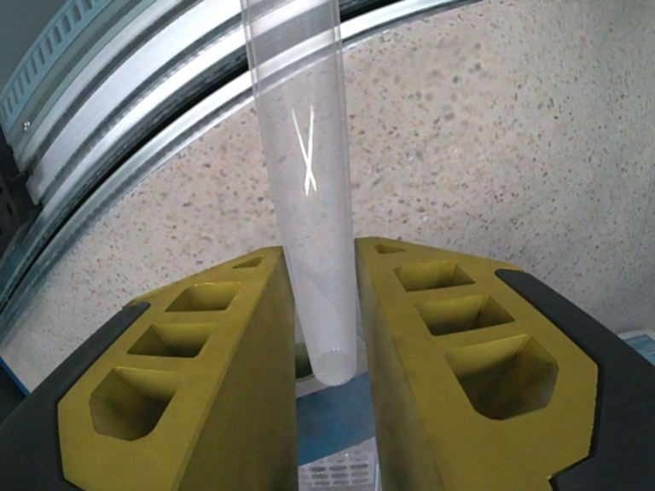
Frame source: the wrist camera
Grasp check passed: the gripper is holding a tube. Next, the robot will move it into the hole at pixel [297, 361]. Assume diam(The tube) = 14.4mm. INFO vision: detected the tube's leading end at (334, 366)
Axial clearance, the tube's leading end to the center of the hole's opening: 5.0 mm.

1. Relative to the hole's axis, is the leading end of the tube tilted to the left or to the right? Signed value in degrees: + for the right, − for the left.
2
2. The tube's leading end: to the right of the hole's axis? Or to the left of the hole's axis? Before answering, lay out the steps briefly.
Leading end at (334, 366), hole at (297, 361)
Gap along the axis ≈ 5.0 mm
Pushed straight in, it lands at (335, 376)
Its miss has a component of 35.5 px to the right
Scale that way ≈ 2.85 px/mm
Offset = 35.5 / 2.85 = 12.5 mm
Final answer: Right
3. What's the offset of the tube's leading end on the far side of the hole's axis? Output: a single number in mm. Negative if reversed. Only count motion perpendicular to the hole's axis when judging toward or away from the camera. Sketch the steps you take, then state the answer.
Leading end at (334, 366), hole at (297, 361)
Gap along the axis ≈ 5.0 mm
Pushed straight in, it lands at (335, 376)
Its miss has a component of 21.1 px nearer to the camera
Scale that way ≈ 1.97 px/mm
Offset = 21.1 / 1.97 = 10.7 mm
Final answer: -10.7
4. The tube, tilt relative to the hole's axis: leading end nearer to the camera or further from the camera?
Further
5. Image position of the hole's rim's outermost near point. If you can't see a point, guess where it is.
(298, 378)
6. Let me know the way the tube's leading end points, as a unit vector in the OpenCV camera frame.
[0.08, 0.79, 0.61]
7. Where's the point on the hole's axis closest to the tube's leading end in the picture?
(295, 351)
